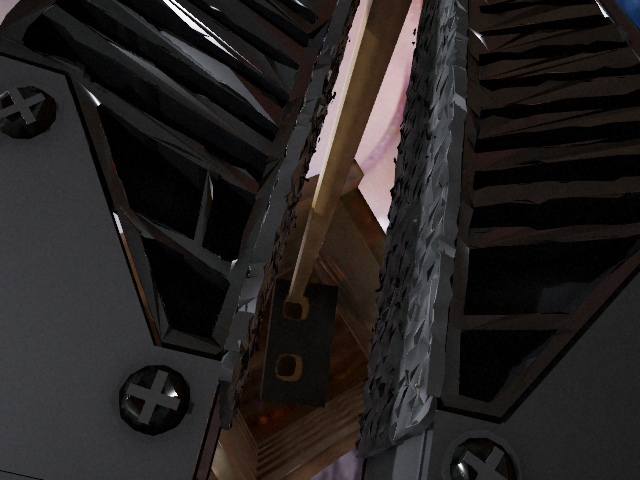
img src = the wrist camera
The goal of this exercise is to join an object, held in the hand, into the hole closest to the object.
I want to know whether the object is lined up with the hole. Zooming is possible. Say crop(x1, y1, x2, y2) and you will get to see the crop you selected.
crop(240, 260, 340, 360)
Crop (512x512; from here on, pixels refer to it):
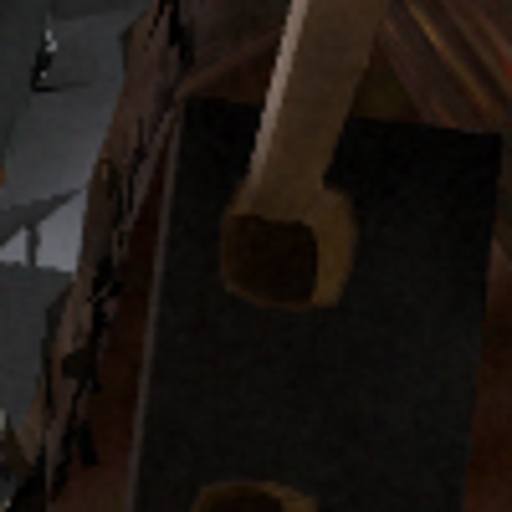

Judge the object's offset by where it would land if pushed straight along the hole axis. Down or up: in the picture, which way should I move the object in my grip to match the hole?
down

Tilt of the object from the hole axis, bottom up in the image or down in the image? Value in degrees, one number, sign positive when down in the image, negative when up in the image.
10

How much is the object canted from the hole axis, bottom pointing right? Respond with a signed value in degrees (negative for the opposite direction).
-1

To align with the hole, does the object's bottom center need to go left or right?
right

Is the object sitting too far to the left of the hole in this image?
Yes

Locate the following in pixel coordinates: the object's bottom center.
(280, 191)

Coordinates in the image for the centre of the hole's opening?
(287, 241)

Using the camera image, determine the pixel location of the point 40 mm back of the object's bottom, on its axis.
(329, 38)

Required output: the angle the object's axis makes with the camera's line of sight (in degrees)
15 deg

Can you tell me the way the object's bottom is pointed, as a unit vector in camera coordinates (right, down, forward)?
[-0.11, 0.32, 0.94]

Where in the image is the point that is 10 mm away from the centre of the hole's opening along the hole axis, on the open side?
(295, 232)

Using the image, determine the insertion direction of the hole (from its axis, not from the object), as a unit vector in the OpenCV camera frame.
[-0.09, 0.16, 0.98]

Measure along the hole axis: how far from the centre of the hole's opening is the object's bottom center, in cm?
Unclear when looking along the axis: probably 0.00 to 1.40 cm. A look from the side would help.

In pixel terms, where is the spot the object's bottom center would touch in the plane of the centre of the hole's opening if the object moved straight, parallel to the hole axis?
(278, 194)
